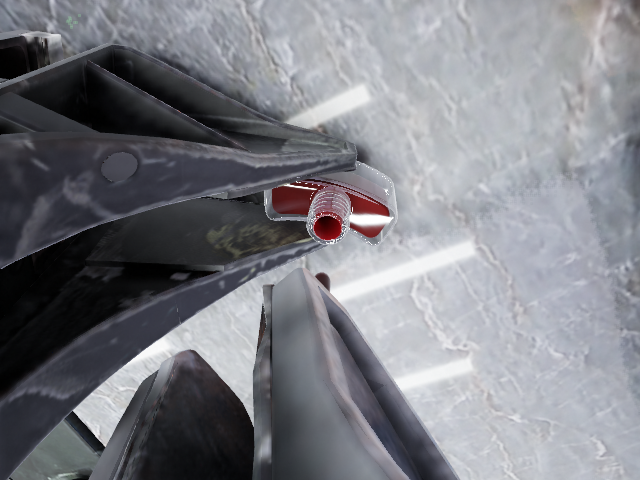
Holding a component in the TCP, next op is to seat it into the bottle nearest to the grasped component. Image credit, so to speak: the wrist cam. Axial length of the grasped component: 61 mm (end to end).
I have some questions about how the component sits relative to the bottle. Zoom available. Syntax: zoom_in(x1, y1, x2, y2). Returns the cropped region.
zoom_in(270, 170, 420, 320)
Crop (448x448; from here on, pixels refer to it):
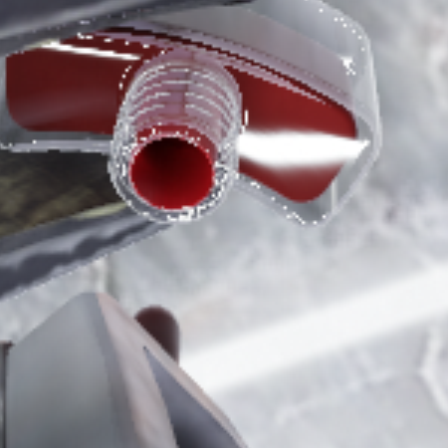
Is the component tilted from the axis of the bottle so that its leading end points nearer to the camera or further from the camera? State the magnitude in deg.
Hard to tell from this view: probably between 21° nearer and 15° further. A closer look or another angle would help.
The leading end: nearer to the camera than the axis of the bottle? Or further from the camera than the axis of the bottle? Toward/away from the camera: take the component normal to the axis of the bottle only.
Nearer
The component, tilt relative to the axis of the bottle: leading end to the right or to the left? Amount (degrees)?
Can't tell exactly from this view: probably between 32° left and 4° right. I'd look again from closer, or from another side.
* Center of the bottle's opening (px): (171, 174)
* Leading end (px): (153, 323)
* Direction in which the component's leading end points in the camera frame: [-0.02, -0.46, 0.89]
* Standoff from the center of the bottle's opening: 28 mm
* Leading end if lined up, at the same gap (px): (148, 345)
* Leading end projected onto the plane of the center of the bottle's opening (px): (176, 154)
